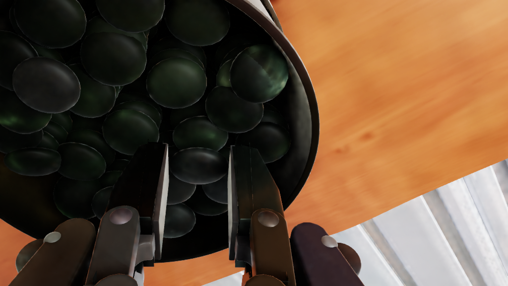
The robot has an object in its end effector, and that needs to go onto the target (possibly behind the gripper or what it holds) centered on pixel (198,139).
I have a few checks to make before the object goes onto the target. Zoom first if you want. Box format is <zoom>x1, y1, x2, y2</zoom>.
<zoom>140, 80, 250, 190</zoom>
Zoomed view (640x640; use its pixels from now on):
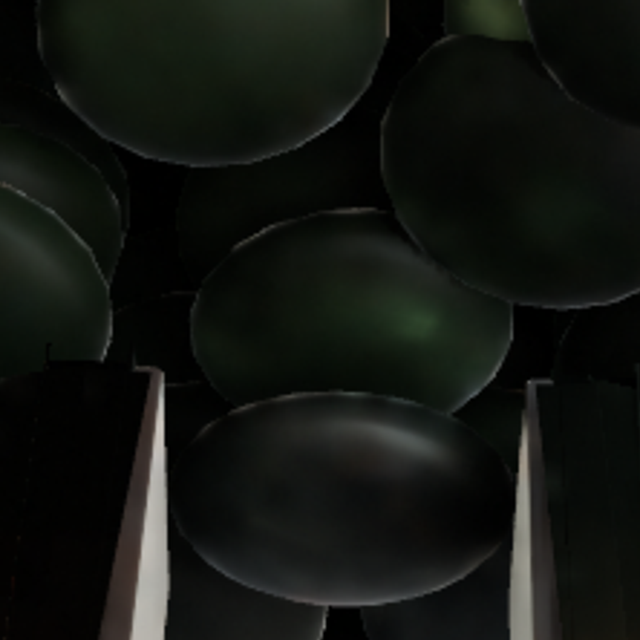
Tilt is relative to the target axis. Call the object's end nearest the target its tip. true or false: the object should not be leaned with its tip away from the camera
false
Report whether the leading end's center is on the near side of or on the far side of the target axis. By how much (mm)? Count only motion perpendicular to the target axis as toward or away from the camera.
Far side, 2.0 mm
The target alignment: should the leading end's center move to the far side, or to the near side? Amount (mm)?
Near side, 2.0 mm
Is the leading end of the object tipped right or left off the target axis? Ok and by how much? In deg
Right, 0.7°
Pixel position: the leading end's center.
(344, 472)
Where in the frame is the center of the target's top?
(338, 345)
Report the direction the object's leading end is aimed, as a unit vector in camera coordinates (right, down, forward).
[-0.02, -0.84, 0.54]
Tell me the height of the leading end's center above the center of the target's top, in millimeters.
9.8 mm
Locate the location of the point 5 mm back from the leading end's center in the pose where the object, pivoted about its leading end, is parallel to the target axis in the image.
(342, 528)
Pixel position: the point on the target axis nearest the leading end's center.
(335, 448)
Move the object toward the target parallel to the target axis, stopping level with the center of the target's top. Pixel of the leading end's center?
(347, 370)
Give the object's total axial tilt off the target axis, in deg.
17.2°
